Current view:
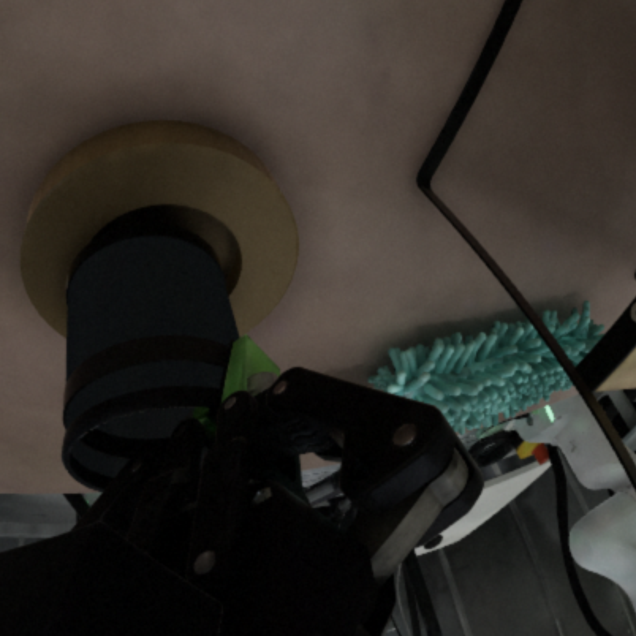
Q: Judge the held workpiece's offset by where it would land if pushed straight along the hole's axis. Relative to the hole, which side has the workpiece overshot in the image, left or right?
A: Left
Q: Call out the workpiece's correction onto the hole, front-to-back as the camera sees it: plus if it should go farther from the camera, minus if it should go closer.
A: -3 mm
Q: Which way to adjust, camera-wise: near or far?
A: Near.
